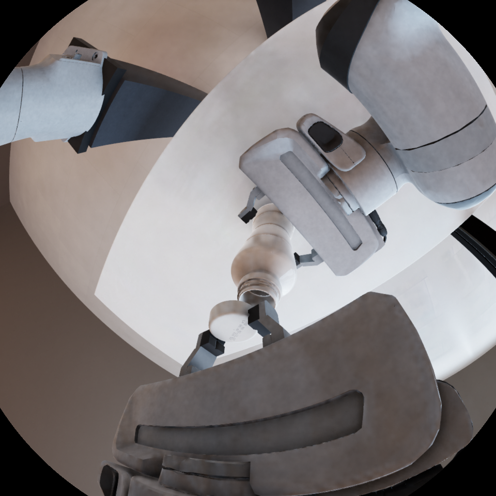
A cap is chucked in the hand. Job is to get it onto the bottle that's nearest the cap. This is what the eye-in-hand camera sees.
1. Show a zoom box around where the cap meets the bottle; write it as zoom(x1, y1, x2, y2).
zoom(170, 250, 300, 380)
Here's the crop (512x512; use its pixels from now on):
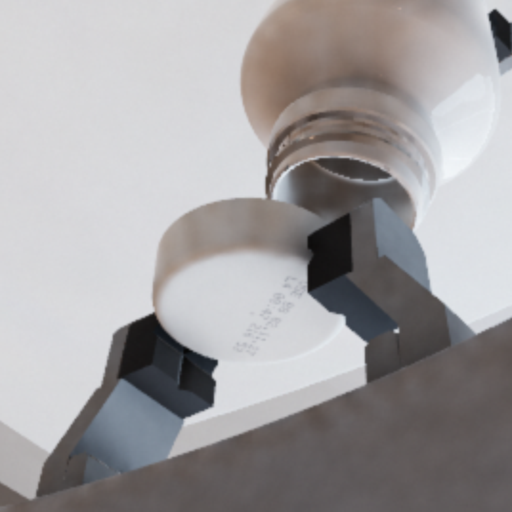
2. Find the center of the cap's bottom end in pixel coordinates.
[252, 263]
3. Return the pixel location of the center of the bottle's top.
[343, 209]
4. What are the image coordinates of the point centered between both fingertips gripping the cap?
[260, 283]
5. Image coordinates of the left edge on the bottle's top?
[268, 189]
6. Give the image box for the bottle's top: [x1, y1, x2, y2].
[267, 152, 421, 260]
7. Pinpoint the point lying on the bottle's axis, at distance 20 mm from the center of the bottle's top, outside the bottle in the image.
[327, 280]
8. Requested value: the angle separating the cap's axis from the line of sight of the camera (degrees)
48.4 degrees
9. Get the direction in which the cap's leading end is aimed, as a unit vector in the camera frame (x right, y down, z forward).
[-0.03, -0.48, 0.88]
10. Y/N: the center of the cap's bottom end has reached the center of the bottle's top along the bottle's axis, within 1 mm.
no
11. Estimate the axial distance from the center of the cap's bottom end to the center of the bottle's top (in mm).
18 mm
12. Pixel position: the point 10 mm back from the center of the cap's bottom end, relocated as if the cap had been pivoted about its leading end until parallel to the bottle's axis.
[239, 301]
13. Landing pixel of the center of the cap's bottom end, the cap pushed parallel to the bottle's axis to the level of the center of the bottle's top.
[272, 202]
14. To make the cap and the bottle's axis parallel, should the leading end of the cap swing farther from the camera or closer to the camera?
closer
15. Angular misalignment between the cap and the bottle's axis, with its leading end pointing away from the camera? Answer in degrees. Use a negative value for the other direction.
+3.7
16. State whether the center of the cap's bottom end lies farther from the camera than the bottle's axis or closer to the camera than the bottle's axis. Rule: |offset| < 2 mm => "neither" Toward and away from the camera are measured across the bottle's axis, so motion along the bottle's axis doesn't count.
farther
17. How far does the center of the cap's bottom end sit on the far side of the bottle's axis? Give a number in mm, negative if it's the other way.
+4
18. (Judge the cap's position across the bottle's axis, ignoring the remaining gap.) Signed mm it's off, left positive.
15 mm
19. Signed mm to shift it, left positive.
-15 mm
